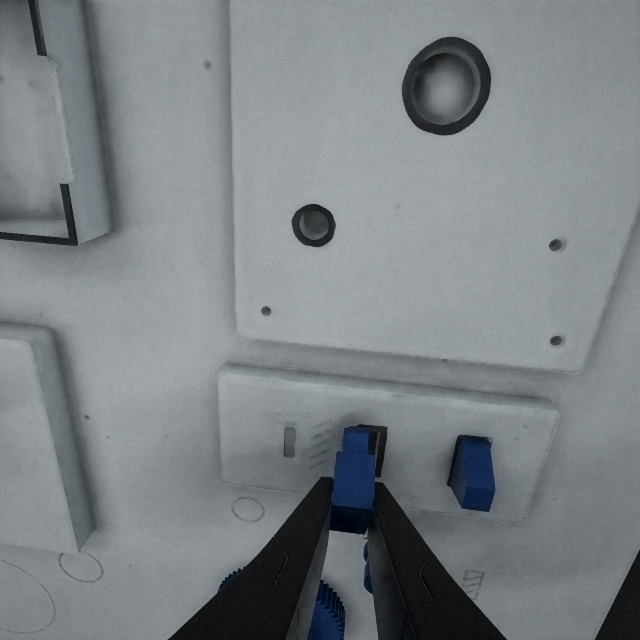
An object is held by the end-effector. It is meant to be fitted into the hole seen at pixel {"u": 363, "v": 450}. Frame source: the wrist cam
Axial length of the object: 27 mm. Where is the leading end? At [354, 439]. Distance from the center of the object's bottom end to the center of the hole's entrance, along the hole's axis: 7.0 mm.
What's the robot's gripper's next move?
Swing the object's back end 23° towards the camera, pivoting on its leading end. Shift the object 4 mm right and 10 mm away from the camera. Then slide it straight in.

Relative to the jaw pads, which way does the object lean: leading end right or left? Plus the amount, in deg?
0°
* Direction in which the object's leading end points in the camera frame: [0.10, -0.72, 0.68]
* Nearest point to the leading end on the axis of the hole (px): [363, 464]
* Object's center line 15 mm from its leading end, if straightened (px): [351, 470]
